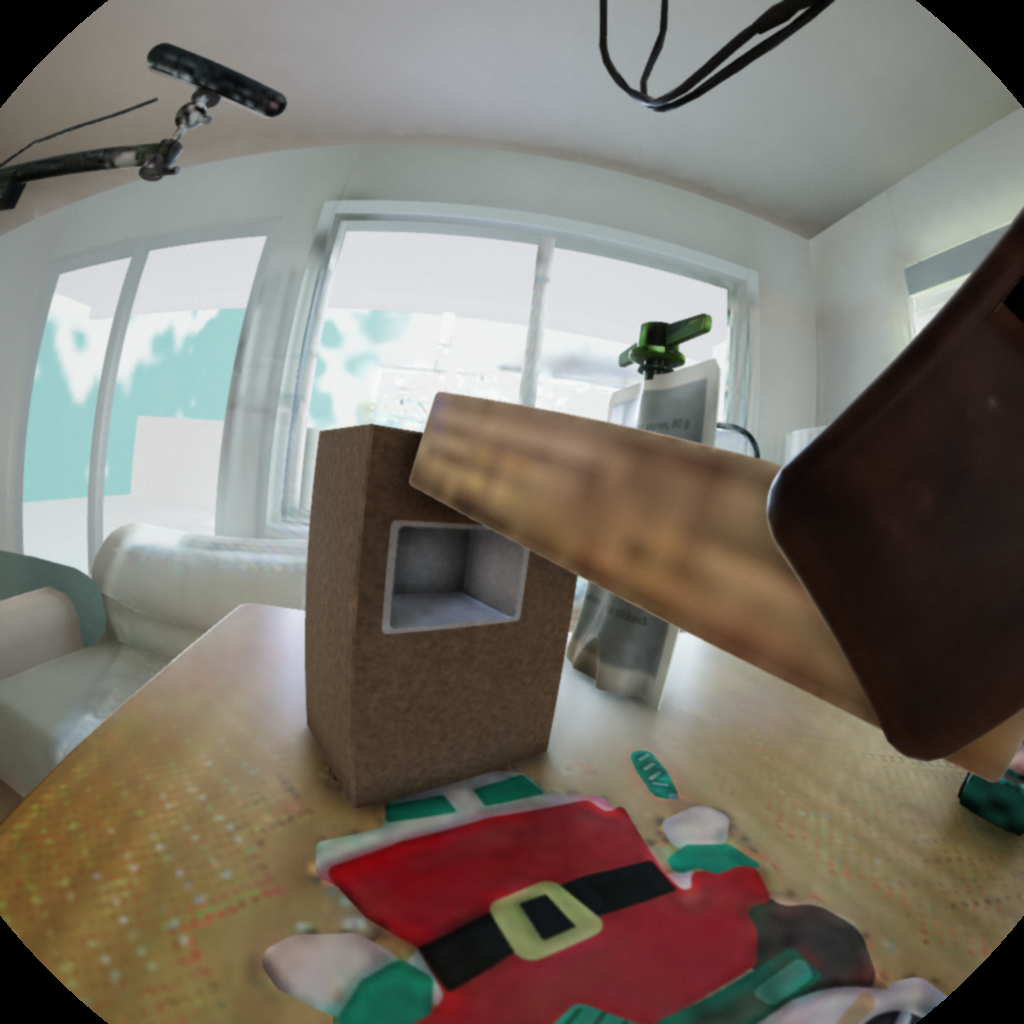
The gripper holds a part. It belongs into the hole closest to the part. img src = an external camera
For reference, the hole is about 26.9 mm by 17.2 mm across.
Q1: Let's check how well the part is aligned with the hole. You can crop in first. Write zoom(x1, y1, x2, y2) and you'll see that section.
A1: zoom(260, 130, 840, 710)
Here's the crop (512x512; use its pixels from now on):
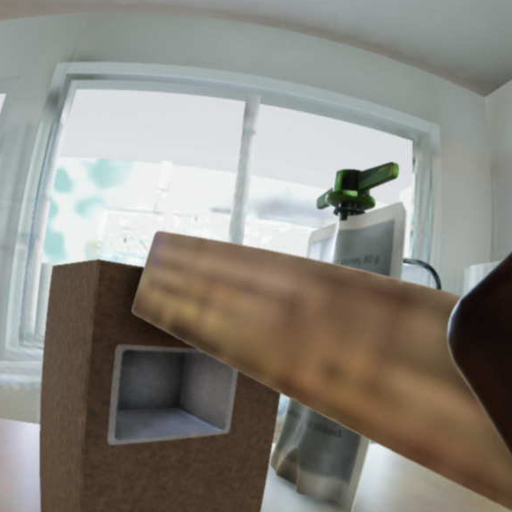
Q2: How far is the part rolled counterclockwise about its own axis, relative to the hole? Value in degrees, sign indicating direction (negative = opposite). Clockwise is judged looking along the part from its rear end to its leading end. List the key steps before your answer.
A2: Across its leading end, its midline runs from [184, 323] to [207, 248]
Matched to the hole, that would run from [187, 323] to [205, 247]
So it's rolled about 5° clockwise
Final answer: -5
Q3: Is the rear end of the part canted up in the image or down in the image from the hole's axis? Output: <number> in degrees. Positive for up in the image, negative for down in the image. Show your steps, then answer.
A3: Leading end at [196, 285]
30 mm back along its center line: [327, 332]
If it were straight, that would be at [328, 293]
The difference has a component of 36.3 px down in the image
At about 7.49 px/mm, that's 36.3 / 7.49 = 4.8 mm
Its rear end leans asin(4.8 / 30) = 9° that way, so its leading end points up in the image
Final answer: -9
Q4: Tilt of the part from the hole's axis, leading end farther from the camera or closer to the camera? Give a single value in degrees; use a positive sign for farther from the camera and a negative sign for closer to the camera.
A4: -4
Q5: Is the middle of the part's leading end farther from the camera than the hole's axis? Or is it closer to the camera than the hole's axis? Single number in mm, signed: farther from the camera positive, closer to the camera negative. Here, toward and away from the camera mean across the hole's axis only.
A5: -4.6
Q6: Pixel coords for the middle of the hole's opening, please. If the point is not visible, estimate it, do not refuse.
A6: [179, 394]
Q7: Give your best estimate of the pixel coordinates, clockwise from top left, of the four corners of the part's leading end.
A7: [153, 229], [251, 264], [230, 332], [128, 312]
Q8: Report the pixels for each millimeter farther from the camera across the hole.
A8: 4.1
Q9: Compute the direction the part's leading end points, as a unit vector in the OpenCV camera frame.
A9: [-0.63, -0.30, 0.72]
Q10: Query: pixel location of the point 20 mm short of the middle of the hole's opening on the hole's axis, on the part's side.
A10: [246, 424]
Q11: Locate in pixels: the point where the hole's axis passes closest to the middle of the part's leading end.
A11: [188, 398]
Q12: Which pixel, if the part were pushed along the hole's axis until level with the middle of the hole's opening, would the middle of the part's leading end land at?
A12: [186, 285]
